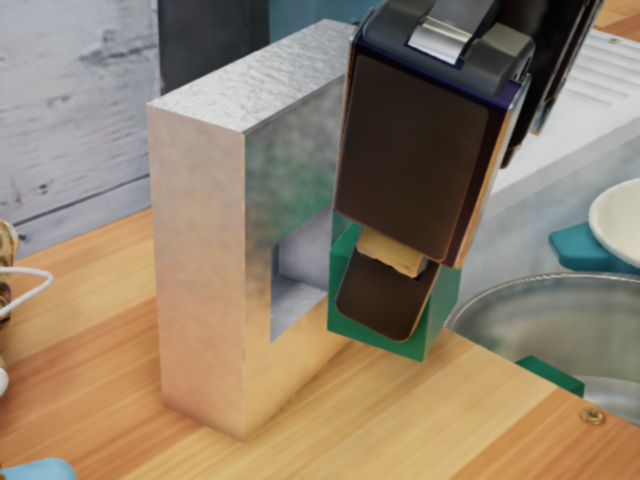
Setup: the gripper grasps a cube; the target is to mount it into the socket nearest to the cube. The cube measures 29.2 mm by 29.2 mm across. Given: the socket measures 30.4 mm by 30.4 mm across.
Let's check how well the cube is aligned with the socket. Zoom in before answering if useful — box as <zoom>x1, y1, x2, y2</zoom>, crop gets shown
<zoom>260, 180, 510, 430</zoom>
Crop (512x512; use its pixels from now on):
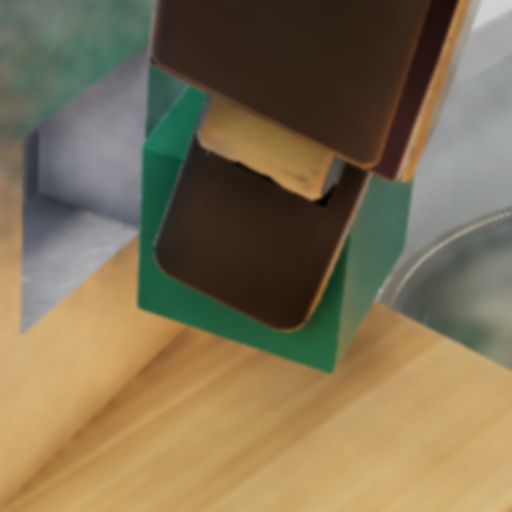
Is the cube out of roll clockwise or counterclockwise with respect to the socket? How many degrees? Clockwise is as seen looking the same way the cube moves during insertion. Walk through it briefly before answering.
Across its leading end, its midline runs from (178, 247) to (186, 84)
Matched to the socket, that would run from (173, 254) to (192, 78)
So it's rolled about 7° counterclockwise
Final answer: 7° counterclockwise
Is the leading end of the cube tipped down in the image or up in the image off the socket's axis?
down
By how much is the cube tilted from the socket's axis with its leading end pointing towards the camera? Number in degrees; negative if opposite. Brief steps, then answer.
Leading end at (182, 168)
20 mm back along its center line: (316, 211)
If it were straight, that would be at (310, 213)
The difference has a component of 5.6 px away from the camera
At about 2.54 px/mm, that's 5.6 / 2.54 = 2.2 mm
Its tail end leans asin(2.2 / 20) = 6° that way, so its leading end points towards the camera
Final answer: 6
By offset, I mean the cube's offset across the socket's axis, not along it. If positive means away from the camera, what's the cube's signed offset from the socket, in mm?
+17.6 mm
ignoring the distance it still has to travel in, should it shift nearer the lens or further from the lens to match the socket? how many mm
nearer the lens, 17.6 mm
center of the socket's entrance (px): (86, 187)
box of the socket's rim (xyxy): [20, 41, 150, 336]
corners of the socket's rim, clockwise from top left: (23, 136), (150, 41), (140, 231), (20, 336)
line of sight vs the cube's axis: 73°
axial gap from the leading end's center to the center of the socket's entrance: 4.5 mm
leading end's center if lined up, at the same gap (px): (114, 197)
